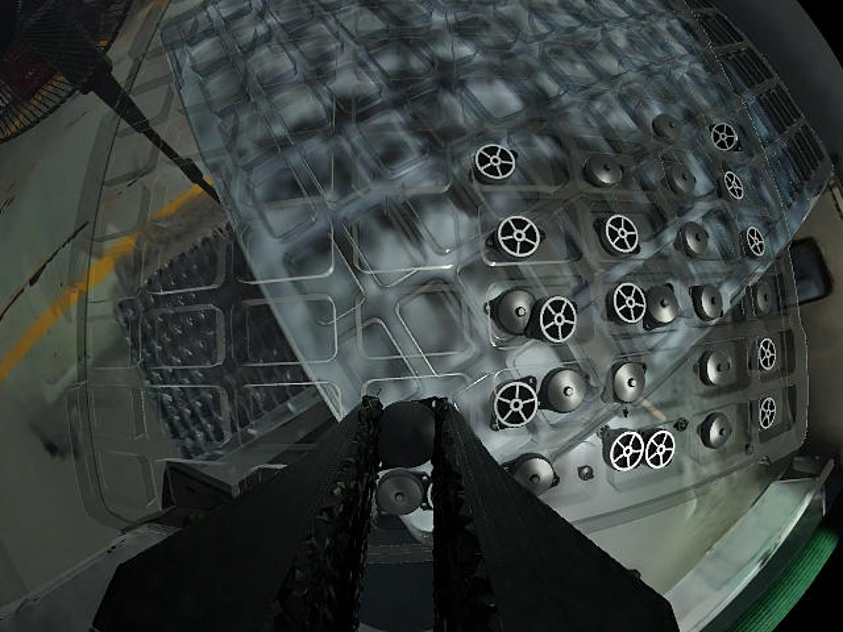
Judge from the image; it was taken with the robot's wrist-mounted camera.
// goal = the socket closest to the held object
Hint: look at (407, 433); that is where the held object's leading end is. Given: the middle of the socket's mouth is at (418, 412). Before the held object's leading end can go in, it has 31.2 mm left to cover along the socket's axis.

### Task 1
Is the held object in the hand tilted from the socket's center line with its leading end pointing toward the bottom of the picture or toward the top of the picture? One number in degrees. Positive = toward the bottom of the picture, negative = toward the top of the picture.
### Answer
+8
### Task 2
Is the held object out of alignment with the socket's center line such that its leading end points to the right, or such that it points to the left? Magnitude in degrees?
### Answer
0°
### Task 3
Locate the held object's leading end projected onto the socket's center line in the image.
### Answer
(421, 428)
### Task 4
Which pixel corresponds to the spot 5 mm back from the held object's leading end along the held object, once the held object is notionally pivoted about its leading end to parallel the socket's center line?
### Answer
(406, 437)
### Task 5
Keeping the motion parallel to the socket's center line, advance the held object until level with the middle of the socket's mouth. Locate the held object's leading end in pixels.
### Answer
(407, 416)
